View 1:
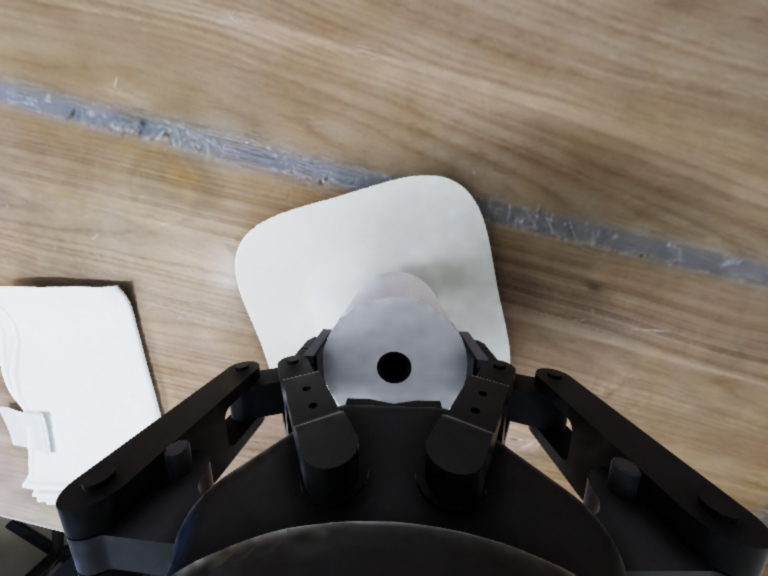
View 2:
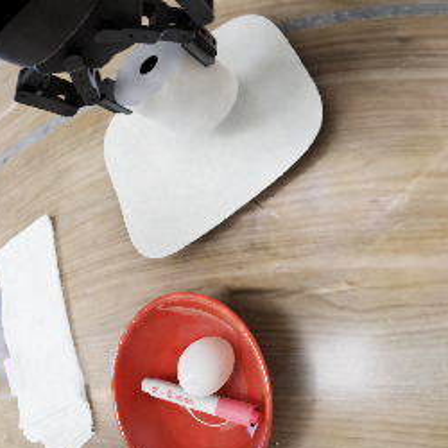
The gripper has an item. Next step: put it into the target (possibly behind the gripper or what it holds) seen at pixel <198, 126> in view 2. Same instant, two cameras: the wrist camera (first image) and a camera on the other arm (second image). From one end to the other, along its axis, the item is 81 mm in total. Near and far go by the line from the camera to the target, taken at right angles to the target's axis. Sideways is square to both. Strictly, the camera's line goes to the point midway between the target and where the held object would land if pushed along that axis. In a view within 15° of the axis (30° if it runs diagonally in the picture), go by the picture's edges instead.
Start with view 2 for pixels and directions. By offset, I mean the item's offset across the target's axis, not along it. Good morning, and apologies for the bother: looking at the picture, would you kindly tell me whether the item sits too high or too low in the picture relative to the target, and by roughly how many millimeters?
Too high, by 19 mm
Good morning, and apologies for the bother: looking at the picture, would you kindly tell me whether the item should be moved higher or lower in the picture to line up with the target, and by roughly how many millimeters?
Lower, by 19 mm
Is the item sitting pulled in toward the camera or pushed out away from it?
Pulled in toward the camera, 2 mm.
